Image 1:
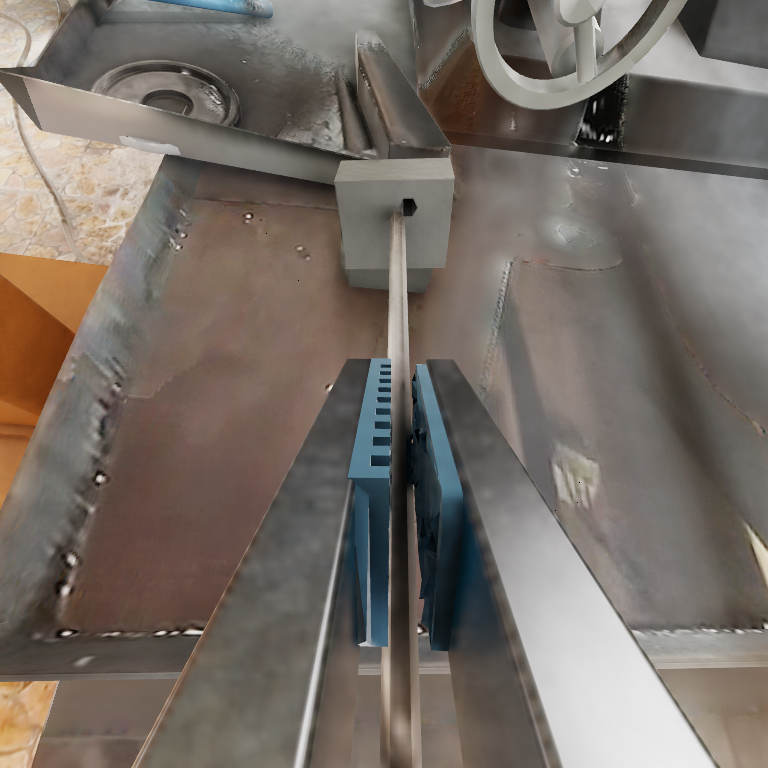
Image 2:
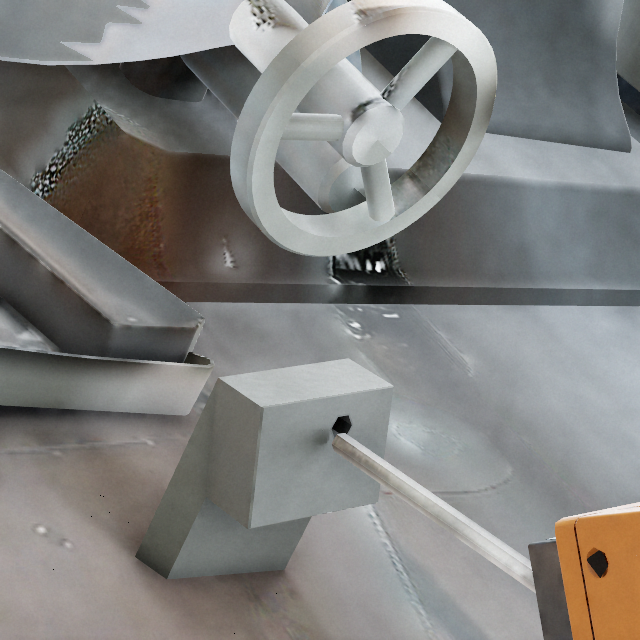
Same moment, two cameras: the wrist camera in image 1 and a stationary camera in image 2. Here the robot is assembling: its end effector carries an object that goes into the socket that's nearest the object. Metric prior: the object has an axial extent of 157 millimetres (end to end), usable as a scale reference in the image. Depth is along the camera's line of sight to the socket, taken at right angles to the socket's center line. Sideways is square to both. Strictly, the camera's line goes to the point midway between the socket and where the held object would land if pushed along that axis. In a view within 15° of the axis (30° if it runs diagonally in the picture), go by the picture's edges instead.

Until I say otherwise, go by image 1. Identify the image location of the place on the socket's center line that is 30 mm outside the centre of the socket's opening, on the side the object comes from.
x=408, y=246
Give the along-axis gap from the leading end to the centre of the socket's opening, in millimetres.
5 mm
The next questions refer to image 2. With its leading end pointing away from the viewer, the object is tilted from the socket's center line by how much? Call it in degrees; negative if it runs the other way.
-2
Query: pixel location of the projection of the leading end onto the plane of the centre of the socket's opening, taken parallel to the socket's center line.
x=329, y=435
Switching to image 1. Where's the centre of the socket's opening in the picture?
x=408, y=207
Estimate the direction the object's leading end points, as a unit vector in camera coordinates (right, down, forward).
[0.02, -0.78, 0.63]
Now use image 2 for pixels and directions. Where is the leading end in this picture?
x=339, y=441
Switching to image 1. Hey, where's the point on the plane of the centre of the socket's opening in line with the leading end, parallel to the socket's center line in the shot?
x=397, y=212
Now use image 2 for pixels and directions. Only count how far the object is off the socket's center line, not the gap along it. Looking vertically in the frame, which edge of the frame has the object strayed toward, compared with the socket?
The bottom edge
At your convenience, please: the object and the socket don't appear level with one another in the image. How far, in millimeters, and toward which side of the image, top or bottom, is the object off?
Toward the bottom, 4 mm
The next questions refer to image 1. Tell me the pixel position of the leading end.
x=397, y=218
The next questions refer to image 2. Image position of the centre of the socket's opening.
x=341, y=427
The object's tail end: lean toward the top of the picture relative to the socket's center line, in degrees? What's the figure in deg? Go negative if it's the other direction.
-1
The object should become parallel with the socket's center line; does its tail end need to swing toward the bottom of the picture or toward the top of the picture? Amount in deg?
up, 1°
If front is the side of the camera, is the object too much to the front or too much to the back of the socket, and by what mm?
Too much to the front, 2 mm.
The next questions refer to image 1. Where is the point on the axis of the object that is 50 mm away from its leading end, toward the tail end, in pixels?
x=398, y=297
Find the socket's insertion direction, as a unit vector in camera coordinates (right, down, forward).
[0.04, -0.76, 0.65]
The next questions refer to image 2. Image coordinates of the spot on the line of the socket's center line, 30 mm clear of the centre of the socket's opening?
x=405, y=469
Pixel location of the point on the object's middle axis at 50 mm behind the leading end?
x=451, y=520
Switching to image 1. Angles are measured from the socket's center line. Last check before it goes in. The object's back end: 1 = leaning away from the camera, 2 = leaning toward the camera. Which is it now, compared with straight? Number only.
1
